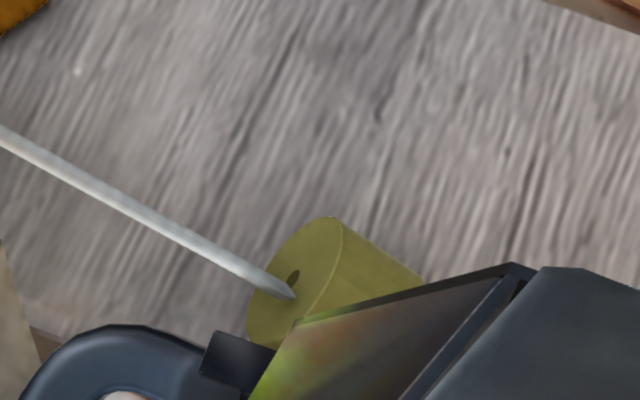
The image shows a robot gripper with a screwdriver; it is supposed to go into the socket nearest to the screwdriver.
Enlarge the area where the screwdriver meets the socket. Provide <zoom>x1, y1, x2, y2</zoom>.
<zoom>190, 230, 340, 380</zoom>
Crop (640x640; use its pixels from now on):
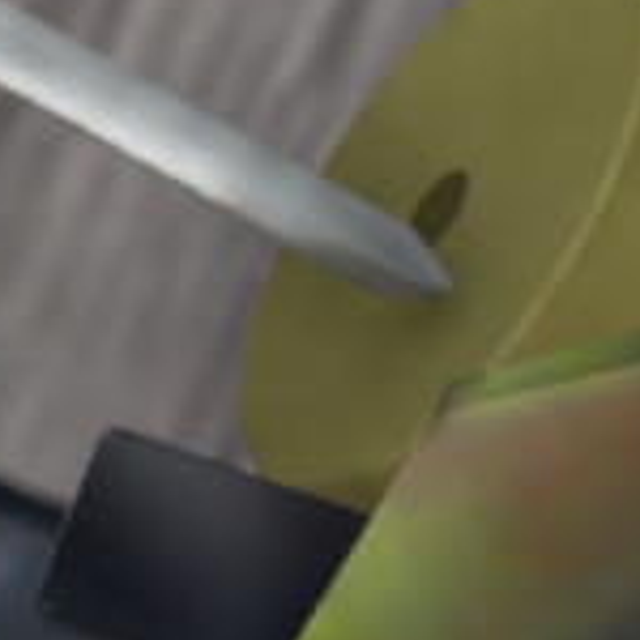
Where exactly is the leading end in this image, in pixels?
[446, 291]
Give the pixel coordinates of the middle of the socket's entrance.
[436, 211]
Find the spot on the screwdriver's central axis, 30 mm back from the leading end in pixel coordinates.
[40, 66]
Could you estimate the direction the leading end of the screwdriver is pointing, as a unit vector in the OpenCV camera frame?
[0.83, 0.48, 0.28]
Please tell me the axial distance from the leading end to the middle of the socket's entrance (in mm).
0.7 mm
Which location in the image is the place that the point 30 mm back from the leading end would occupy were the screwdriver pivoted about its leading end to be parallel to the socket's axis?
[70, 47]
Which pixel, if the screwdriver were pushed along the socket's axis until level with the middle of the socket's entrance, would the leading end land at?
[455, 297]
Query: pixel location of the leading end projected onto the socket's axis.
[428, 205]
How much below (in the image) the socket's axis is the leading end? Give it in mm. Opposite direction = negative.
3.9
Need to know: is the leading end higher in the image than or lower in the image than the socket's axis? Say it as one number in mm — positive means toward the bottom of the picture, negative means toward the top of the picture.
3.9
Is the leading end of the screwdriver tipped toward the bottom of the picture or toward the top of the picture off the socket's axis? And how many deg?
up, 4 deg
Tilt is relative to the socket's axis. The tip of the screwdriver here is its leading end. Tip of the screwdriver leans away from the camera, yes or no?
No
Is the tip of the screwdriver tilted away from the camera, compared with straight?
No
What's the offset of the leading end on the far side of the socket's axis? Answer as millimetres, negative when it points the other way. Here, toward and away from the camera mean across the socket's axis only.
-9.9
